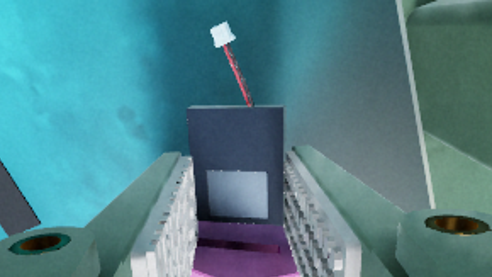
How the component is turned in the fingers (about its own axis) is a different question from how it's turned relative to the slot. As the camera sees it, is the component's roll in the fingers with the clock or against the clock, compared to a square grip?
with the clock
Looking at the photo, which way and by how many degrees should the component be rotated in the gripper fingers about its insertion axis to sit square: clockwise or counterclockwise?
counterclockwise, 15°
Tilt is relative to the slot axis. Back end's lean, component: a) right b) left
b
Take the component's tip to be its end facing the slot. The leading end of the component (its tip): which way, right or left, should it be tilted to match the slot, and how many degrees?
Left, 9°
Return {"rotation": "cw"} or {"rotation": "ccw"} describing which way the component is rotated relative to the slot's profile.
{"rotation": "cw"}
